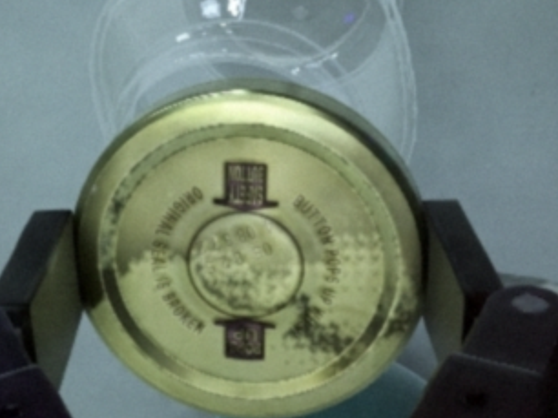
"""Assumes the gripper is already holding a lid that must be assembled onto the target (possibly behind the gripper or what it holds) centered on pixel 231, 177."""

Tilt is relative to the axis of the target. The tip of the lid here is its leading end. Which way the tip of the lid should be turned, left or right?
It should be turned to the left.

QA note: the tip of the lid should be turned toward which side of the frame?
Left

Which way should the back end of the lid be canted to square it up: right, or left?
It should be canted right.

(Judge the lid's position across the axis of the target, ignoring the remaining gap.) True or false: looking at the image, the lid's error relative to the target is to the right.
True

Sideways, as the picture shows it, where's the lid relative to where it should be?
Too far right

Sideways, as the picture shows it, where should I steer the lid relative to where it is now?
Further left

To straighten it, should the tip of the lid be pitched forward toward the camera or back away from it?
The tip should be pitched forward toward the camera.

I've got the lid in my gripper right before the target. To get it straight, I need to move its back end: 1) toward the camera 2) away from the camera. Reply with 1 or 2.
2

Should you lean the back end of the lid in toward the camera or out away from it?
away
